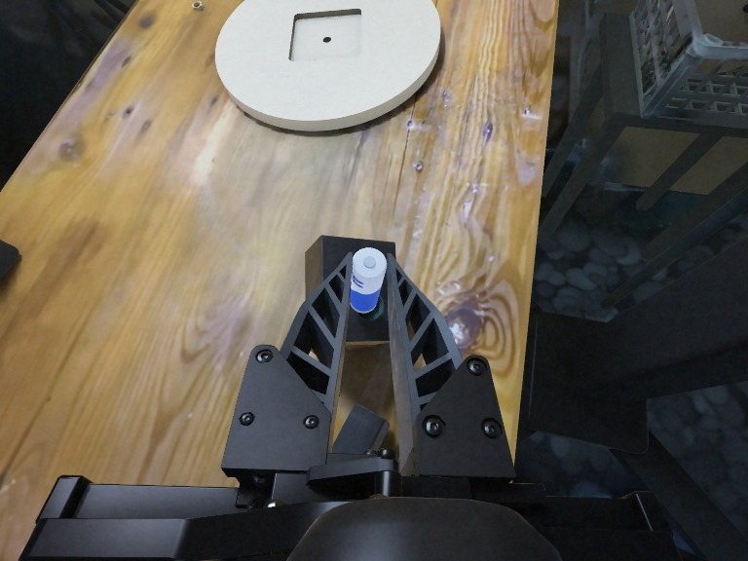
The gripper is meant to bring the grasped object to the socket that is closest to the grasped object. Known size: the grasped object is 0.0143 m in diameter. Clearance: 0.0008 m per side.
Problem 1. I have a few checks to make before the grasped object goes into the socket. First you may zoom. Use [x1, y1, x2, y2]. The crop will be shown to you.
[280, 190, 450, 360]
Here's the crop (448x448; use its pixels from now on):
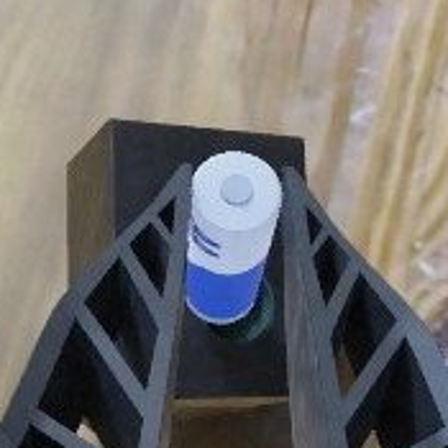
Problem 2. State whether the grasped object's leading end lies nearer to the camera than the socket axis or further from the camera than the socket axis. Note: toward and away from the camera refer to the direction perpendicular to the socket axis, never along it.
Nearer
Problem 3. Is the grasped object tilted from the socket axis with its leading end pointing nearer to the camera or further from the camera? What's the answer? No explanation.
Further
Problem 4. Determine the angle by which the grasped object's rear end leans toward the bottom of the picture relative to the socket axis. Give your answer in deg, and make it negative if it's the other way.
-15
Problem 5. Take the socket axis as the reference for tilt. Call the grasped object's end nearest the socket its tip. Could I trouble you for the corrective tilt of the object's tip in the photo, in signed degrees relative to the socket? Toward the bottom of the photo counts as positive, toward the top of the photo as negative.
-15°
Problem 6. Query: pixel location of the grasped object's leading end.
[220, 290]
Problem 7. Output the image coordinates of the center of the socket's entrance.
[236, 303]
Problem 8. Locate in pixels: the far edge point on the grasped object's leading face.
[252, 275]
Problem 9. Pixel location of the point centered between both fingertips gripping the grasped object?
[235, 199]
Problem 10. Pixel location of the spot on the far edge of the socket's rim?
[268, 290]
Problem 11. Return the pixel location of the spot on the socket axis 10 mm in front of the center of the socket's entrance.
[256, 295]
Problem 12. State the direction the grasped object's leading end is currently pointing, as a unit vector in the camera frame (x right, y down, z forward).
[-0.08, 0.36, 0.93]
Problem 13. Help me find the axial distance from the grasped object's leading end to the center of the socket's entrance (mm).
6.3
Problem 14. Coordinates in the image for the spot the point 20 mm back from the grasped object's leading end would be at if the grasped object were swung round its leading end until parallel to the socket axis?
[262, 272]
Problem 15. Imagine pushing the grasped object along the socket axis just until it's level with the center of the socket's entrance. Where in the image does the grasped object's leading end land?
[208, 295]
